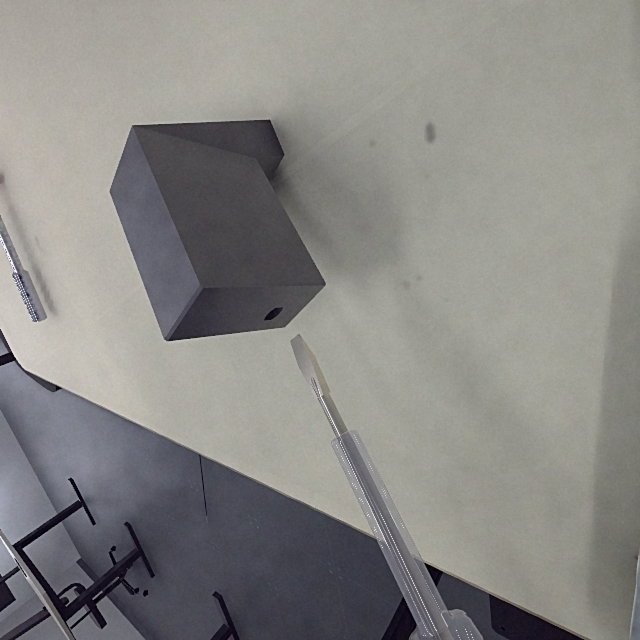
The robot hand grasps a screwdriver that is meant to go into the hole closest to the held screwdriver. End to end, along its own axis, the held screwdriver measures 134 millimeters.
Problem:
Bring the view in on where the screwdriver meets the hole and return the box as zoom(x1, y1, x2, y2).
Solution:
zoom(190, 260, 380, 450)
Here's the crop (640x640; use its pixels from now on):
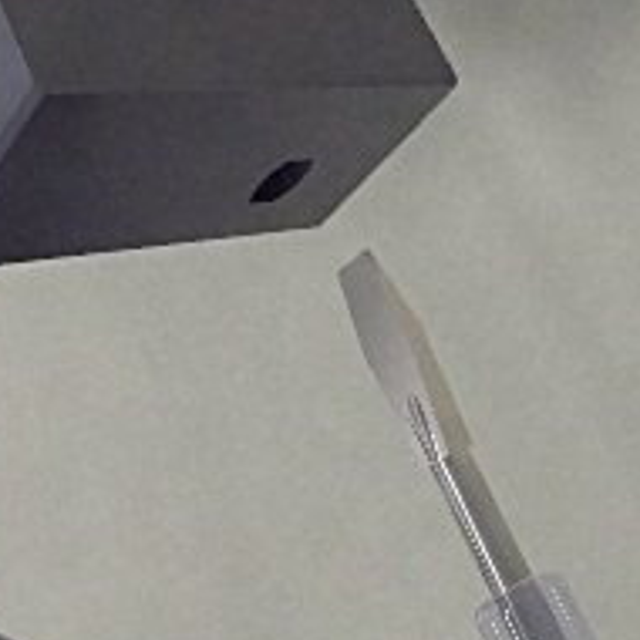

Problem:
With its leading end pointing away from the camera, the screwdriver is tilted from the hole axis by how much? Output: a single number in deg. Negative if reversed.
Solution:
-5

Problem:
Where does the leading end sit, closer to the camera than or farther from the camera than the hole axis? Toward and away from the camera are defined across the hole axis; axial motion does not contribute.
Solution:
Farther

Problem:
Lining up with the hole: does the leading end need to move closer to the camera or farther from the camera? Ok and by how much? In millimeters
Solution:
Closer, 2 mm
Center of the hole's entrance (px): [281, 181]
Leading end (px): [353, 261]
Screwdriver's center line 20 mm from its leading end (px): [493, 546]
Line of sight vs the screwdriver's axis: 76°
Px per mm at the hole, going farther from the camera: 6.1

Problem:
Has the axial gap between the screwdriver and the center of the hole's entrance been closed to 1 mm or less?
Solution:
No
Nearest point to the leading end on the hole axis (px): [322, 266]
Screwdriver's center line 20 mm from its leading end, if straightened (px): [494, 544]
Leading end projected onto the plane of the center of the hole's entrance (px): [311, 178]
